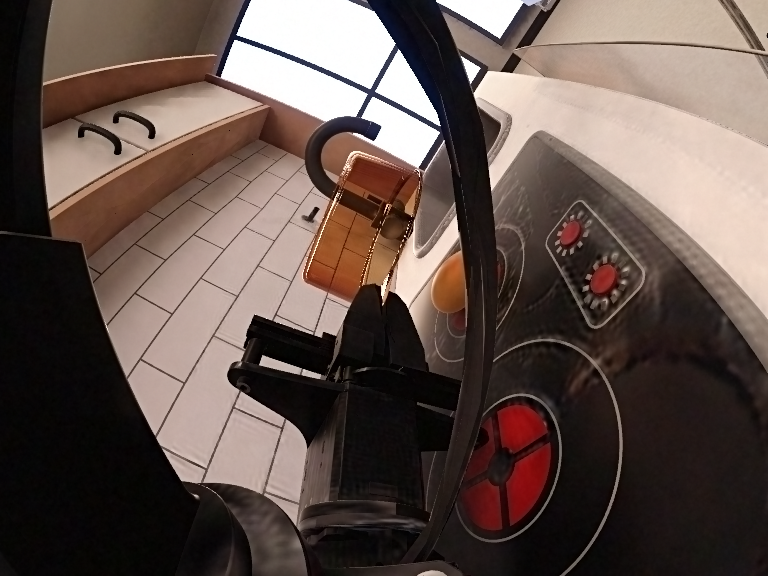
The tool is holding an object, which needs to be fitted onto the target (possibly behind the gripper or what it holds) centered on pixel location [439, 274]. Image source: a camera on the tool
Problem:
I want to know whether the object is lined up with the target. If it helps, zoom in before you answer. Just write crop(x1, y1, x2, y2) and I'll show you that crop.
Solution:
crop(320, 100, 540, 320)
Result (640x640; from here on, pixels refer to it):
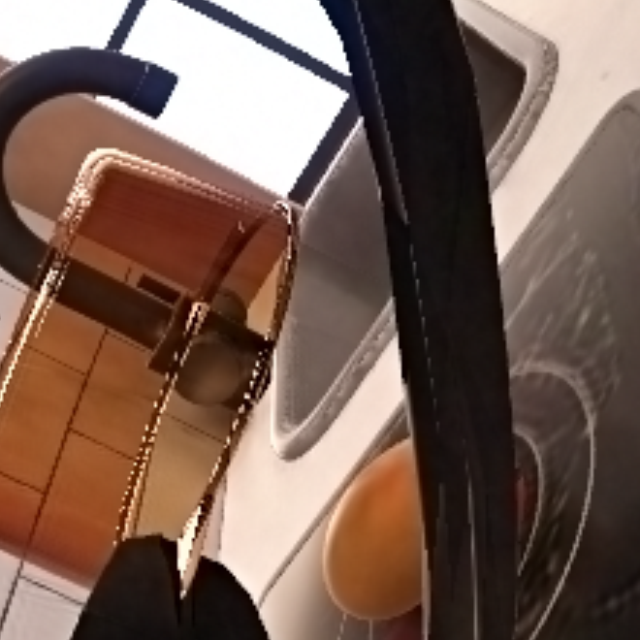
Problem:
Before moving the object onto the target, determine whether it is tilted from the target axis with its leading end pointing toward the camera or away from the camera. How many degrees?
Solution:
away, 2°
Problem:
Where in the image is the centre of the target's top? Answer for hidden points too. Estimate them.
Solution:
(347, 506)
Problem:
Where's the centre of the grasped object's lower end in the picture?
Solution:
(200, 405)
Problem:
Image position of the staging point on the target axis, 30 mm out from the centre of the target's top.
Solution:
(217, 440)
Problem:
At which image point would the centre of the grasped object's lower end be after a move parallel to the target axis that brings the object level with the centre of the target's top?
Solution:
(357, 485)
